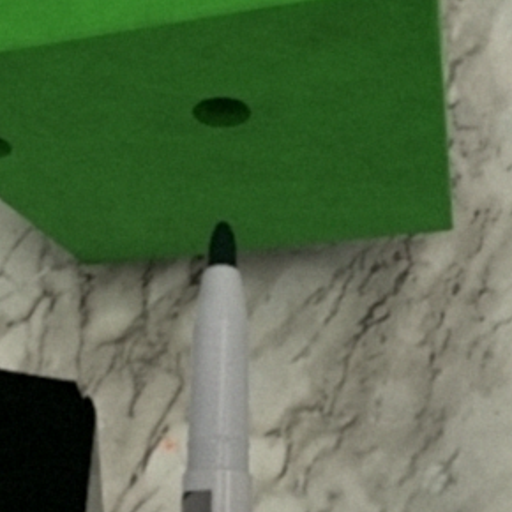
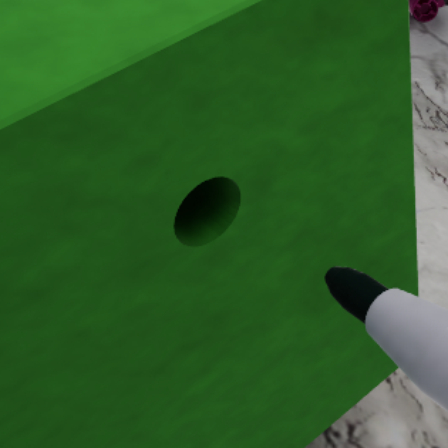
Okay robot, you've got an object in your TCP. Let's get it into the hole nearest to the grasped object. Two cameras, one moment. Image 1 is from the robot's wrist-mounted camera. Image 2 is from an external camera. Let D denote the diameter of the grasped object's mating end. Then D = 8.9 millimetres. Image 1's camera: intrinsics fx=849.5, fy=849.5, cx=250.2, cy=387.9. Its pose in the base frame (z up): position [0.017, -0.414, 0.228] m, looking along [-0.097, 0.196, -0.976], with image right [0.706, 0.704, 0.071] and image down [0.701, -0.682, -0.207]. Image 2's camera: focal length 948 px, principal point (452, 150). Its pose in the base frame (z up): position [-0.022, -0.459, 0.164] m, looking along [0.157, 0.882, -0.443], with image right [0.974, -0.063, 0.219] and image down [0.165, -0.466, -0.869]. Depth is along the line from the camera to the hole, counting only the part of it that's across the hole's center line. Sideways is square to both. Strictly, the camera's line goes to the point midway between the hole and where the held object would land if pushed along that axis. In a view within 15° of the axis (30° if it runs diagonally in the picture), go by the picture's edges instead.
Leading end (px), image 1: (223, 220)
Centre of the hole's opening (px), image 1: (221, 112)
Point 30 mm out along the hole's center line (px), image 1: (220, 284)
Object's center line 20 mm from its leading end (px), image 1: (220, 341)
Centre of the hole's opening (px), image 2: (208, 212)
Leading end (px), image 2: (327, 271)
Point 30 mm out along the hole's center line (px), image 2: (377, 347)
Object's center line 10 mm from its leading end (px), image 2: (391, 316)
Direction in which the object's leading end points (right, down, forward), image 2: [-0.73, -0.39, 0.55]
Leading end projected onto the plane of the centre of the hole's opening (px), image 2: (213, 183)
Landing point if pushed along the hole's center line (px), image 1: (224, 100)
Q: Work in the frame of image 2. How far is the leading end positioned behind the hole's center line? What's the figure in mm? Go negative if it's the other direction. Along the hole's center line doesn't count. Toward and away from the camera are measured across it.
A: -2.6
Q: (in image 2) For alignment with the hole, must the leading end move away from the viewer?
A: Yes
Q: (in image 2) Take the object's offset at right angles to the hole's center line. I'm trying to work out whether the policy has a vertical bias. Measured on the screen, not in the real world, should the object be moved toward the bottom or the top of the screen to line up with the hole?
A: Bottom
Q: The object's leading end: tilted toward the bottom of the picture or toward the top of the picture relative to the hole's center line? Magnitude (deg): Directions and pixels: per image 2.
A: 2.0° down
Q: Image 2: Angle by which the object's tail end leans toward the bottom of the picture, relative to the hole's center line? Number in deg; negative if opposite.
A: -2.0
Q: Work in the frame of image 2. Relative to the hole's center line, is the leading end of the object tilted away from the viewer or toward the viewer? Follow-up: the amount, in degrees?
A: 3.2° away
